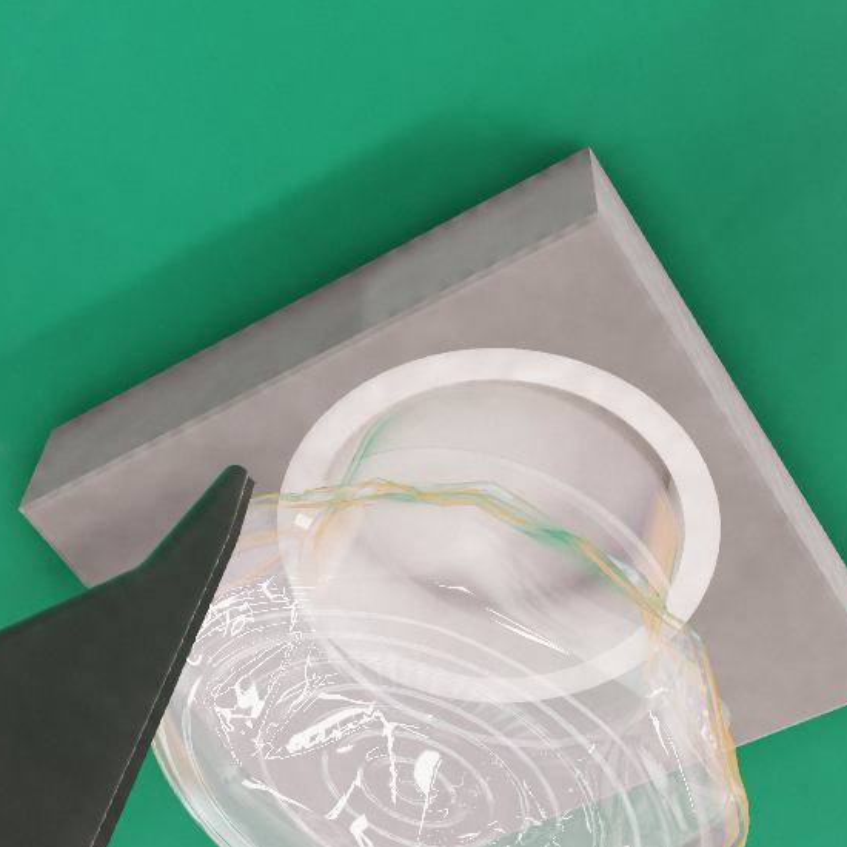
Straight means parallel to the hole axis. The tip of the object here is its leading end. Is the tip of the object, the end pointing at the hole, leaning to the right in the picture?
Yes
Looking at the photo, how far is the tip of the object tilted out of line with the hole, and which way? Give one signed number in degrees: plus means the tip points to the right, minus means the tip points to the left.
15°
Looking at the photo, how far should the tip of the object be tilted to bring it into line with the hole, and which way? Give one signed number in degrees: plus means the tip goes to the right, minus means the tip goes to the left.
-15°
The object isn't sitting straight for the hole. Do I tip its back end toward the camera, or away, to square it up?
Toward
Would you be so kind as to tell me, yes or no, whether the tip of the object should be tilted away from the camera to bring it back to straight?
Yes
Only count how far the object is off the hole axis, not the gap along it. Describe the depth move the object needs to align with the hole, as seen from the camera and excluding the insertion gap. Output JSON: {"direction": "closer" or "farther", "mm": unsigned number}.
{"direction": "farther", "mm": 10.5}
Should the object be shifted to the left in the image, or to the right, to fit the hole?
It should be shifted to the left.
